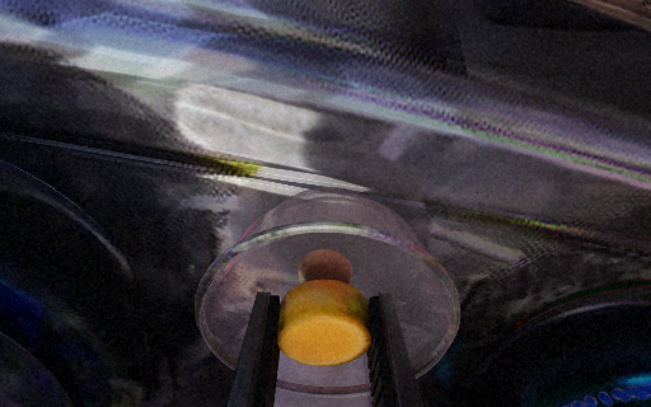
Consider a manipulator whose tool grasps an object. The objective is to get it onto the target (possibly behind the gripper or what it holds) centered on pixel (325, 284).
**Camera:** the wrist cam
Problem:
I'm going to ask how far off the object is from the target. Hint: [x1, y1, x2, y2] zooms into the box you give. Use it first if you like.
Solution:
[260, 200, 420, 360]
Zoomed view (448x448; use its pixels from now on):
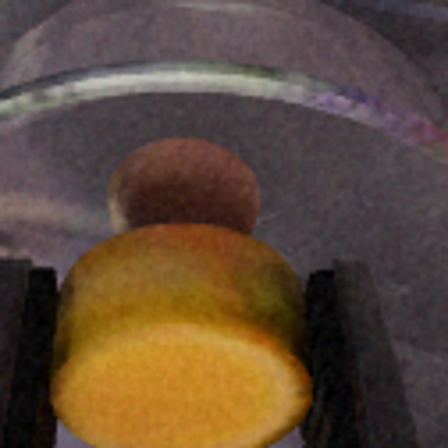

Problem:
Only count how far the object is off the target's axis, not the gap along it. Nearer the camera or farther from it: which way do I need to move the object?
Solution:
Farther from it.

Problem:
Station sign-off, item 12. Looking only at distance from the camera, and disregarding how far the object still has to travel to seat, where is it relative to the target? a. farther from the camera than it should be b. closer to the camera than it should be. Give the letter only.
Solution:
b

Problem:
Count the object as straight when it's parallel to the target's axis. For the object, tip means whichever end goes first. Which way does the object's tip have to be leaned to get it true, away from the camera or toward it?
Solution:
Away

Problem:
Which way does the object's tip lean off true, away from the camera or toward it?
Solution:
Toward

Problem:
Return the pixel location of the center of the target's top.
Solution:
(184, 236)

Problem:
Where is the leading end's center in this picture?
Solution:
(181, 299)

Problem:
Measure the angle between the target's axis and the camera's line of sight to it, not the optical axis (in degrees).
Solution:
48°

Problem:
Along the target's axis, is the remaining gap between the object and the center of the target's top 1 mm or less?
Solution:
No

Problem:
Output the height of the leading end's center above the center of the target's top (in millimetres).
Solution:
17 mm

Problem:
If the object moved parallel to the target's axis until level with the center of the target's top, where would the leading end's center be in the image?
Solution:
(184, 204)
